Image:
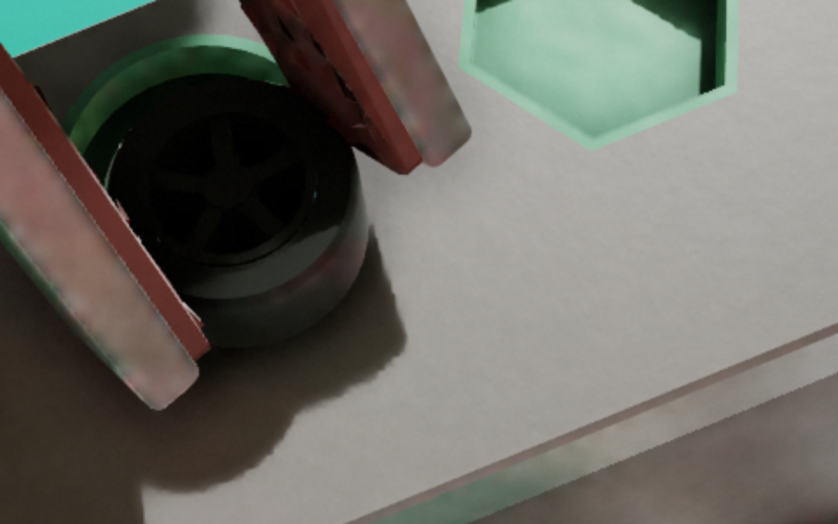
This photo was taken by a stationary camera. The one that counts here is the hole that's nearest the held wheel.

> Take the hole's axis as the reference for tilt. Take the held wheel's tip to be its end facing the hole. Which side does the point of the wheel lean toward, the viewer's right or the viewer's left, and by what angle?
The viewer's right, 2°
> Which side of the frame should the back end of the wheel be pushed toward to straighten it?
Right
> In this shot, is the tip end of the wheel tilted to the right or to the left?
It's tilted to the right.
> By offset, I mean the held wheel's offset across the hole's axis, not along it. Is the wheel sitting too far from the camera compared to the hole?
No
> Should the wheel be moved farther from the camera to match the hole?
Yes
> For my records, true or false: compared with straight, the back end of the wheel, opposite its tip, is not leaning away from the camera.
False
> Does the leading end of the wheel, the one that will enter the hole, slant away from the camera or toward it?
toward
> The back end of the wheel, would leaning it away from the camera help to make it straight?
No
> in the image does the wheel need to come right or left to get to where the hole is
left
